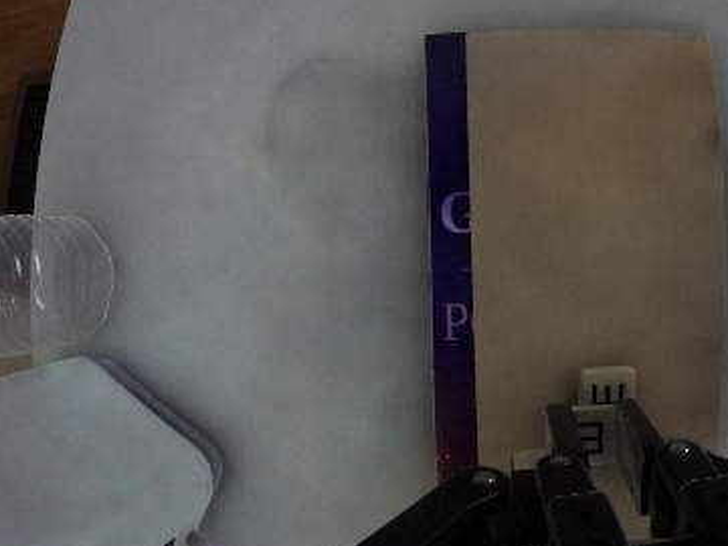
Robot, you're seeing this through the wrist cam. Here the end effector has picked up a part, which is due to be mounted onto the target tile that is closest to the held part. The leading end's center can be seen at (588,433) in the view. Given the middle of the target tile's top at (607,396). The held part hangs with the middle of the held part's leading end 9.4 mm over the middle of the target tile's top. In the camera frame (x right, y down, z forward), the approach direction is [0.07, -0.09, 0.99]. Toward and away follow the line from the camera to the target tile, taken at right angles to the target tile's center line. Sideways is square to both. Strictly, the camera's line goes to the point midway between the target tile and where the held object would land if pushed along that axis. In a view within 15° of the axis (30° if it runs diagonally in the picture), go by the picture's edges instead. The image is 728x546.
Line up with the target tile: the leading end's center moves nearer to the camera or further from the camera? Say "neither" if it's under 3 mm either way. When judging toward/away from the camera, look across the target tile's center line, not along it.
Nearer

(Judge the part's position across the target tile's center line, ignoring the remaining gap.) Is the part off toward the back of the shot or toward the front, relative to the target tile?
Toward the back

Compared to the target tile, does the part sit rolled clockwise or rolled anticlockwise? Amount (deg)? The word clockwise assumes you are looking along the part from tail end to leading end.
0 degrees

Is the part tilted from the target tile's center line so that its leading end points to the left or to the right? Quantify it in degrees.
Unclear from this view: probably between 23 degrees left and 5 degrees right. A closer look or another angle would help.
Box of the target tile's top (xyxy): [579, 367, 635, 424]
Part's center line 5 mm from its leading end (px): (590,438)
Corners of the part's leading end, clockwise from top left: (559,406), (617,403), (615,458), (559,461)
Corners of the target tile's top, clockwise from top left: (579,369), (635,367), (634,422), (579,424)
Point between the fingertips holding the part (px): (589,430)
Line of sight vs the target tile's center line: 18 degrees
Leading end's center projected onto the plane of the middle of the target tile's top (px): (585,424)
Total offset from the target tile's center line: 12 mm
